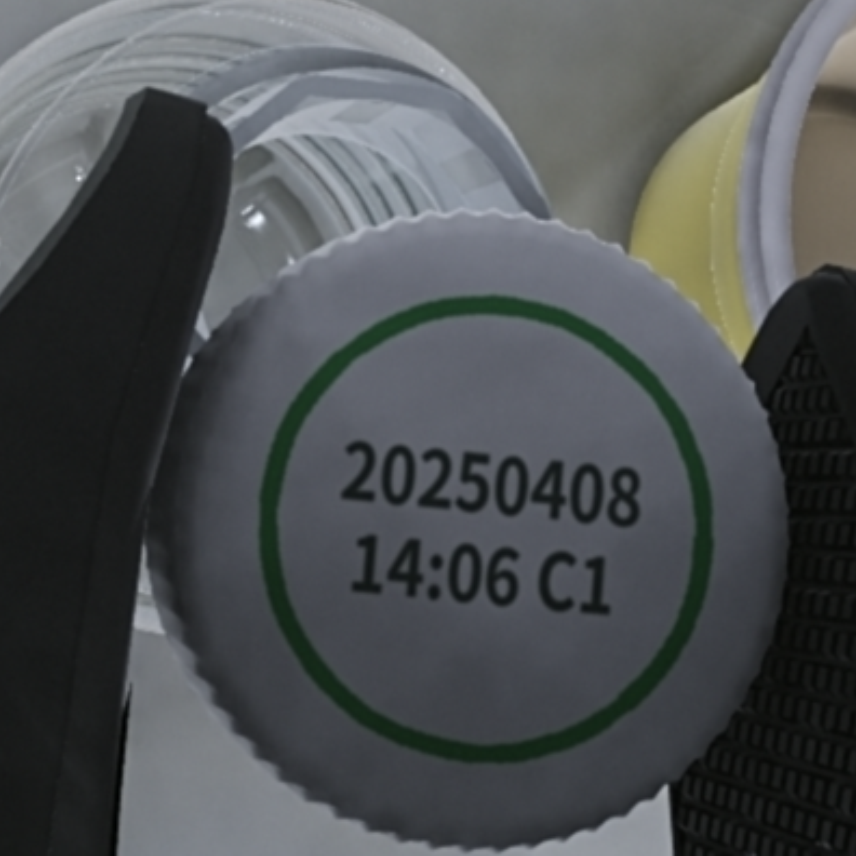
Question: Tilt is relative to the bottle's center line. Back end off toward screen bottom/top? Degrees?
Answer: Toward screen top, 1.8°
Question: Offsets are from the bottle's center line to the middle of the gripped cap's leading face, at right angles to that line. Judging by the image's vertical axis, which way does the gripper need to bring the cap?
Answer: Up
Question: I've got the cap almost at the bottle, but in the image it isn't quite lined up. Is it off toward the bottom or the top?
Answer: bottom
